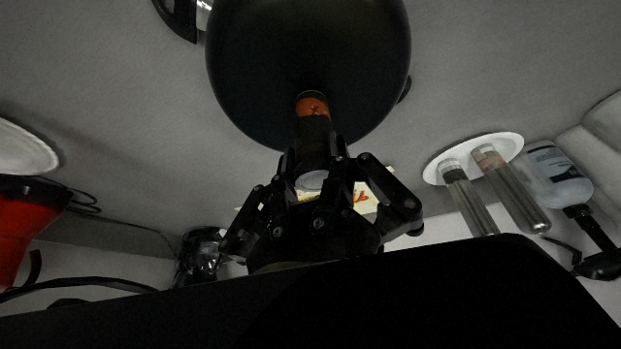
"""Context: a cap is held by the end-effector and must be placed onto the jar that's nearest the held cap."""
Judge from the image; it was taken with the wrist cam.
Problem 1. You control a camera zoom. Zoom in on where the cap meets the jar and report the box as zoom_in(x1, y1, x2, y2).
zoom_in(270, 130, 370, 230)
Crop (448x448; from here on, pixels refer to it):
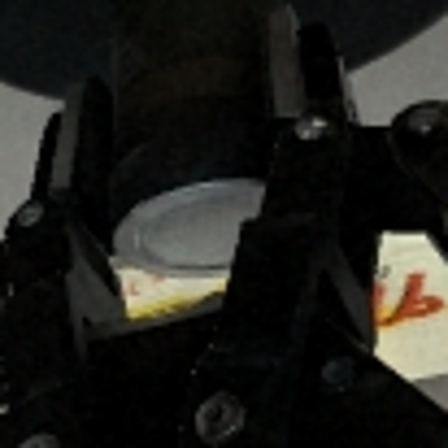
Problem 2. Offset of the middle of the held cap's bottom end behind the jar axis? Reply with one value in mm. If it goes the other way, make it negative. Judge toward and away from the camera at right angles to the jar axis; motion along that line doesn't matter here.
-1.9
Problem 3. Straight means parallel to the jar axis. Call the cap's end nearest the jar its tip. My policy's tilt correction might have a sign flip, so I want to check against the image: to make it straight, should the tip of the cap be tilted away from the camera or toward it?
The tip should be tilted away from the camera.
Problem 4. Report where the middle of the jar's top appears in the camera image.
[212, 157]
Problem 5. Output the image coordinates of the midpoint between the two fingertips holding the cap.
[194, 71]
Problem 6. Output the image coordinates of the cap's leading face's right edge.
[307, 165]
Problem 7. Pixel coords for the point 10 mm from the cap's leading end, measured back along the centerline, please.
[214, 223]
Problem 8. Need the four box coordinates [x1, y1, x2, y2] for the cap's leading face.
[109, 123, 306, 226]
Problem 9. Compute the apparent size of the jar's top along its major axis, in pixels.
192 px
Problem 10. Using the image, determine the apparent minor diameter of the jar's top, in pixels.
115 px
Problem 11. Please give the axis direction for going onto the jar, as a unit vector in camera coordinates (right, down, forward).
[-0.07, -0.83, 0.56]
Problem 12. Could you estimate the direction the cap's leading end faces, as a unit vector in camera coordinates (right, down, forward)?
[-0.12, -0.87, 0.48]
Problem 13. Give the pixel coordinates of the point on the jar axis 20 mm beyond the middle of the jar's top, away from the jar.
[221, 238]
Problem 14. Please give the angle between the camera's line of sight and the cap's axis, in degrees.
60 degrees
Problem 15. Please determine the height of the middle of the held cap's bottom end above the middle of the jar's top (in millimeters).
6.9 mm
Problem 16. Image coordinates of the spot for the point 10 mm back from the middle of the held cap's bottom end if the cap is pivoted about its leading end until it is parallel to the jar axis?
[212, 221]
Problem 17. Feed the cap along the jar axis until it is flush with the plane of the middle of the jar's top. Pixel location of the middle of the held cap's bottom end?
[205, 152]
